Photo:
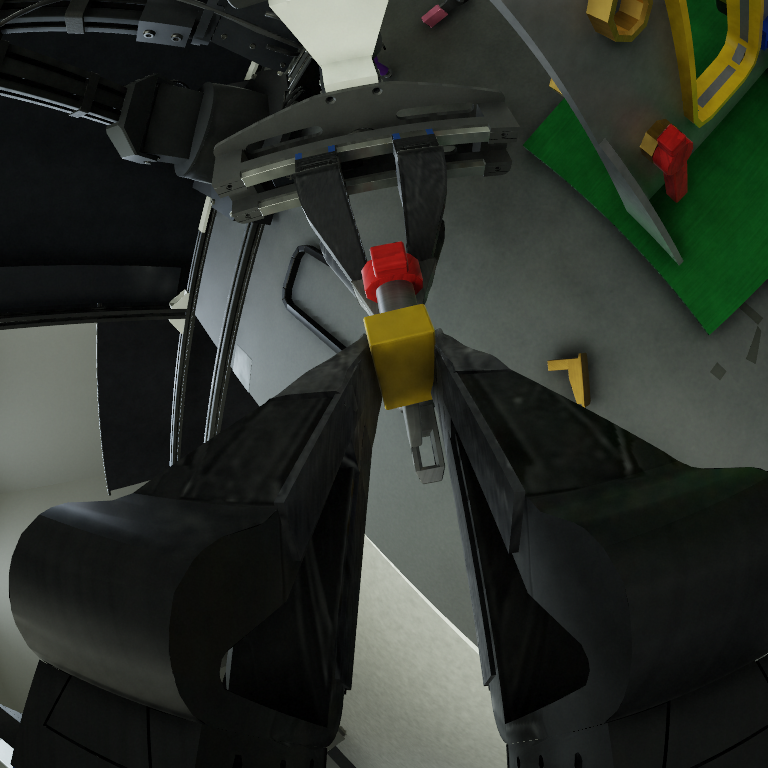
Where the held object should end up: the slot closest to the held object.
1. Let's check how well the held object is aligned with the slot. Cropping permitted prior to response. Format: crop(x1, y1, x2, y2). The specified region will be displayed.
crop(350, 360, 480, 490)
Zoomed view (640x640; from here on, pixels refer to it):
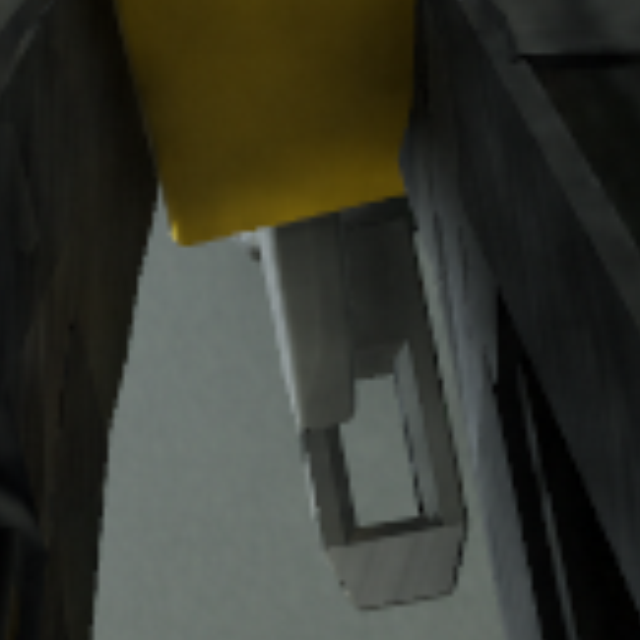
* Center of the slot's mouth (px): (376, 441)
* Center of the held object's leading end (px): (321, 399)
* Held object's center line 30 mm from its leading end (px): (278, 97)
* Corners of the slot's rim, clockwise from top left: (323, 366), (399, 351), (430, 518), (353, 532)
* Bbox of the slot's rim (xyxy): [323, 351, 430, 532]
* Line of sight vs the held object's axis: 27°
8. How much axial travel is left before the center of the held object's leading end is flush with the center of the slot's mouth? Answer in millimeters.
Hard to tell when looking along the axis: about 0 to 10 mm. A look from the side would help.
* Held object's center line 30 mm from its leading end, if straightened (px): (307, 319)
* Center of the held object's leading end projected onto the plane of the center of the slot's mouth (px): (322, 405)
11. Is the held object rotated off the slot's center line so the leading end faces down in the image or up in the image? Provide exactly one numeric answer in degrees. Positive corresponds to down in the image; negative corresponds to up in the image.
20
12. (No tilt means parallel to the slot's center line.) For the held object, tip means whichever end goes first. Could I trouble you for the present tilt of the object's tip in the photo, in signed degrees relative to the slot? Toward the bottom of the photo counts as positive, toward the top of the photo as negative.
+20°
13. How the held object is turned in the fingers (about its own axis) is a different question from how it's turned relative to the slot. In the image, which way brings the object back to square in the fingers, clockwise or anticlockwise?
clockwise
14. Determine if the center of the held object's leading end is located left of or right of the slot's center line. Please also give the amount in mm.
Left, 3 mm
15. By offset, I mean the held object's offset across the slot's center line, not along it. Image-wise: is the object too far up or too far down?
Too far up
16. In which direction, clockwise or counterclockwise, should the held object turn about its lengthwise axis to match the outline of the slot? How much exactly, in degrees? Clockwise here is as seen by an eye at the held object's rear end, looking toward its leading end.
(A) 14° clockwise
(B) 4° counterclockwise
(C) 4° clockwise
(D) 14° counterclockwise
C
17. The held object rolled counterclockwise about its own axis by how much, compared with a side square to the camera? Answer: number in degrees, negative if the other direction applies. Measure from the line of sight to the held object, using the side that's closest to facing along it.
6
